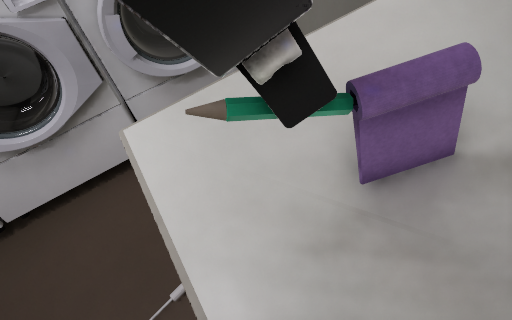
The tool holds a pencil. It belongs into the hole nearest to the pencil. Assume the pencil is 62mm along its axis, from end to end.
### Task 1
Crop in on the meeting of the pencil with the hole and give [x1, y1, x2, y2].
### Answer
[280, 60, 380, 160]
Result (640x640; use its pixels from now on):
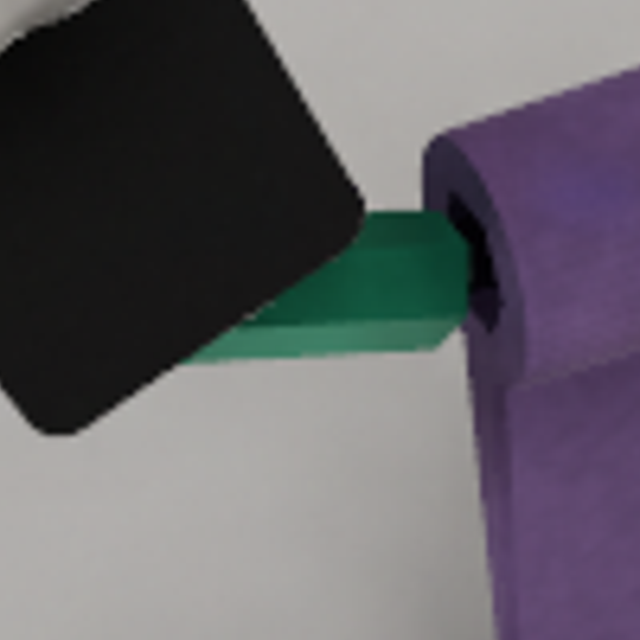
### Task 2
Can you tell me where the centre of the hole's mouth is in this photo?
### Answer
(472, 263)
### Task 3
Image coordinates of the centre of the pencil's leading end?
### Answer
(444, 278)
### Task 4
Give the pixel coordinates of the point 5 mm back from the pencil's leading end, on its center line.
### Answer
(366, 282)
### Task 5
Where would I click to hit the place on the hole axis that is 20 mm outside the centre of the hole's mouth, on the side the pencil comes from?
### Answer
(154, 369)
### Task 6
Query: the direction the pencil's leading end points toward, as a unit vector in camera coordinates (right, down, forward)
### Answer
[0.98, -0.08, 0.21]
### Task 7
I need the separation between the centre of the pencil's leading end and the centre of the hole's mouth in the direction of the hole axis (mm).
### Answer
1.8 mm
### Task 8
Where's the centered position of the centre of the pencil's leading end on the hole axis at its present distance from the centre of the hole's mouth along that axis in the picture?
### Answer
(444, 272)
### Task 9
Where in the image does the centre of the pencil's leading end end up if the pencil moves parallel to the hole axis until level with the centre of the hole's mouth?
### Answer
(472, 269)
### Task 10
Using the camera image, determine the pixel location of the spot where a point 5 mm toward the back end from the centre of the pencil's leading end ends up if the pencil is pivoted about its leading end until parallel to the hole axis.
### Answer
(364, 305)
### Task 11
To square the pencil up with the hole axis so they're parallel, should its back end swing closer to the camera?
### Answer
No
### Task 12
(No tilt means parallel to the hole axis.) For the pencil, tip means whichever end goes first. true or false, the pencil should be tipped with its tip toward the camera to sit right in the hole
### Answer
true
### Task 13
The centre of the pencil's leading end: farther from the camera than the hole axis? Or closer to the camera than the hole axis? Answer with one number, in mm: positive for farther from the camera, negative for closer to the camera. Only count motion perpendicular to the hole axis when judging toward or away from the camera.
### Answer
0.4
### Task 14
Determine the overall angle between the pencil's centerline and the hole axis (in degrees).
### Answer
19°
